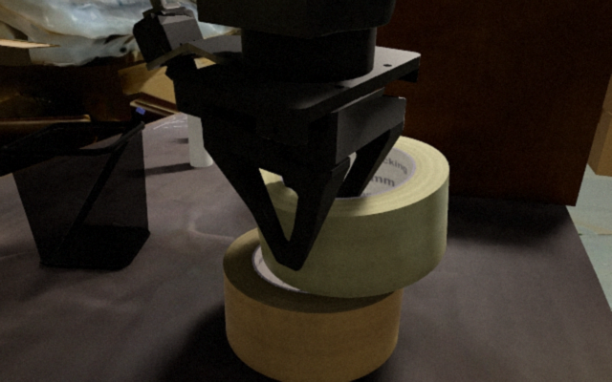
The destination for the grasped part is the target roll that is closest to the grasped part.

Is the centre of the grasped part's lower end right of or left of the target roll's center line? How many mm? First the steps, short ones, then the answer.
Leading end at (351, 237), target roll at (314, 257)
Gap along the axis ≈ 12.8 mm
Pushed straight on, it lands at (350, 255)
Its miss has a component of 35.9 px right
Scale that way ≈ 1.6 px/mm
Offset = 35.9 / 1.6 = 22.4 mm
=> 22.4 mm right

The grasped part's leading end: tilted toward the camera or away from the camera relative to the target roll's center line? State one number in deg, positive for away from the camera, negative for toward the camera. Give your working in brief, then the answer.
If it were straight, the grasped part would be seen about 62° from end-on
It's seen about 57° from end-on
Its top leans 62 - 57 = 5° toward the camera, so its leading end points away from the camera
=> 5

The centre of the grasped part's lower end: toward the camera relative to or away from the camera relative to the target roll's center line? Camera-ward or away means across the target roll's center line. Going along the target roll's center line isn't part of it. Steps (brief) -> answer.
Leading end at (351, 237), target roll at (314, 257)
Gap along the axis ≈ 12.8 mm
Pushed straight on, it lands at (350, 255)
Its miss has a component of 4.1 px away from the camera
Scale that way ≈ 0.81 px/mm
Offset = 4.1 / 0.81 = 5.1 mm
=> Away

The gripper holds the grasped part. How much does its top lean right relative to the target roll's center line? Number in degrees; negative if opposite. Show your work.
Leading end at (351, 237)
30 mm back along its center line: (348, 195)
If it were straight, that would be at (355, 193)
The difference has a component of 6.3 px left
At about 1.7 px/mm, that's 6.3 / 1.7 = 3.7 mm
Its top leans asin(3.7 / 30) = 7° that way, so its leading end points right
=> -7
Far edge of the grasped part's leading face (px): (350, 195)
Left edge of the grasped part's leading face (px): (262, 241)
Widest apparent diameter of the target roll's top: 183 px
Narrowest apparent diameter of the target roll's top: 94 px
